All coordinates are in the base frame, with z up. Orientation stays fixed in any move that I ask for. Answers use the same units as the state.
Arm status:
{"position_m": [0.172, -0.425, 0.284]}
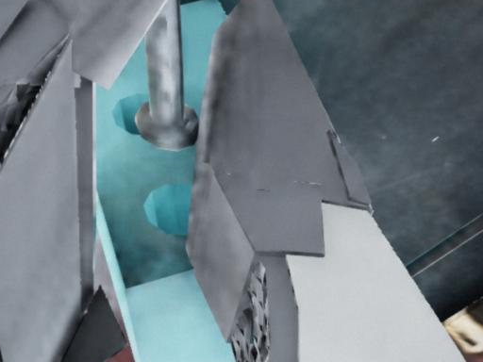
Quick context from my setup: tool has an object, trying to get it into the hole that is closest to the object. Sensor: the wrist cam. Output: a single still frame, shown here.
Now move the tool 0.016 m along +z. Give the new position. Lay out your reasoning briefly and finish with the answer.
Now at [0.172, -0.425, 0.284]
Move by [0.000, 0.000, 0.016]
x: 0.172 + 0.000 = 0.172
y: -0.425 + 0.000 = -0.425
z: 0.284 + 0.016 = 0.300
So: [0.172, -0.425, 0.300]
